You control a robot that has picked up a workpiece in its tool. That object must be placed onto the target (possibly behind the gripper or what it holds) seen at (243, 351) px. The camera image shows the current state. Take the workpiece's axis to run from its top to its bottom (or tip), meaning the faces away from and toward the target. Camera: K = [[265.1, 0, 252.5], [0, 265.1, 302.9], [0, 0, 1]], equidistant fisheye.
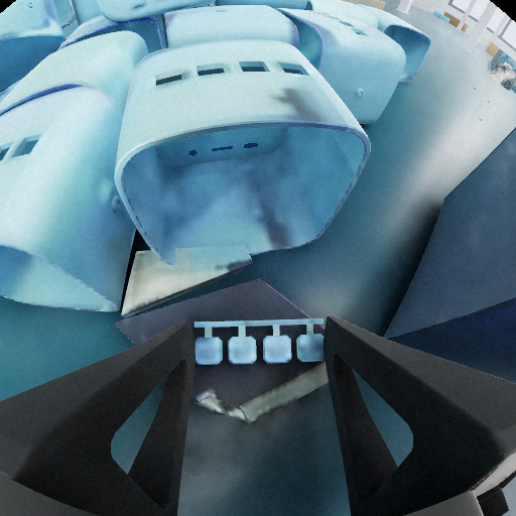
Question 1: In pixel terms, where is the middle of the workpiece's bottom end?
(259, 341)
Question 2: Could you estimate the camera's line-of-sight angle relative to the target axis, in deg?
5 degrees
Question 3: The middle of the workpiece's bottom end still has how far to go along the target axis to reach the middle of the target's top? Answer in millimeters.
Hard to tell from nearly end-on: roughly 0 to 8 mm. A side view would help.
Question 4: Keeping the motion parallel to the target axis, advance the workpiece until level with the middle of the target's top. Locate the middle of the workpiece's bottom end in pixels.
(258, 343)
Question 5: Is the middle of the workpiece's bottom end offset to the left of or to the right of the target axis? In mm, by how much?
right, 6 mm
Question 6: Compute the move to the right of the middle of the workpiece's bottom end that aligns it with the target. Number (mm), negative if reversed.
-6
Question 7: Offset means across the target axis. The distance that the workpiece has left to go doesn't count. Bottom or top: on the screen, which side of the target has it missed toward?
top
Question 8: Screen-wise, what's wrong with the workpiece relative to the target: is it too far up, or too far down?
It's too far up on the screen.
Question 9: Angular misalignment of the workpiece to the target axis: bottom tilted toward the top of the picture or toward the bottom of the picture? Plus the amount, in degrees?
up, 7 degrees
